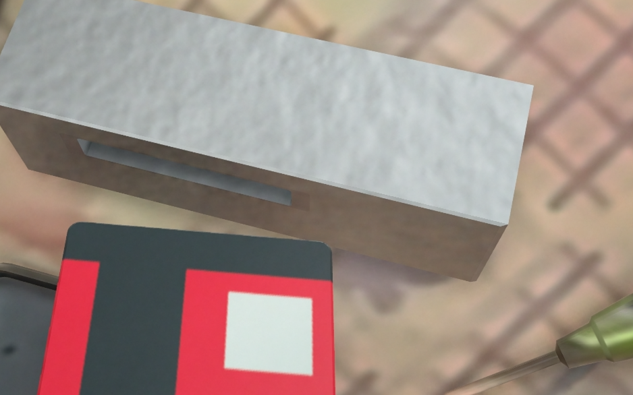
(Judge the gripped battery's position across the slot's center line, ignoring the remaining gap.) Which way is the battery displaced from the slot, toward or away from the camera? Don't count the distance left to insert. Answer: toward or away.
toward
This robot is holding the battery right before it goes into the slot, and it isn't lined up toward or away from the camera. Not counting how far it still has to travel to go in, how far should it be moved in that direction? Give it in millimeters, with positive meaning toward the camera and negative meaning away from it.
-27.6 mm
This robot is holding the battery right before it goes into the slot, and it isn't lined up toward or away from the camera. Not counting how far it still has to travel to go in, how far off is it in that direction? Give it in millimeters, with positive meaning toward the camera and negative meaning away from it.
+27.6 mm
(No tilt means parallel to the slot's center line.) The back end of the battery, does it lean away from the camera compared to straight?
No
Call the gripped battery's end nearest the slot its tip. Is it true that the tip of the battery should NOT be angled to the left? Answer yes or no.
yes
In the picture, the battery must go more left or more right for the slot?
More left
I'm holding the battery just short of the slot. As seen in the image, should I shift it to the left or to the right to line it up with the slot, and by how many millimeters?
To the left, 6.1 mm
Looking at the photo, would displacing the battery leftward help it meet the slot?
Yes
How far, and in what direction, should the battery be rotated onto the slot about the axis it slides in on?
5.5 degrees counterclockwise
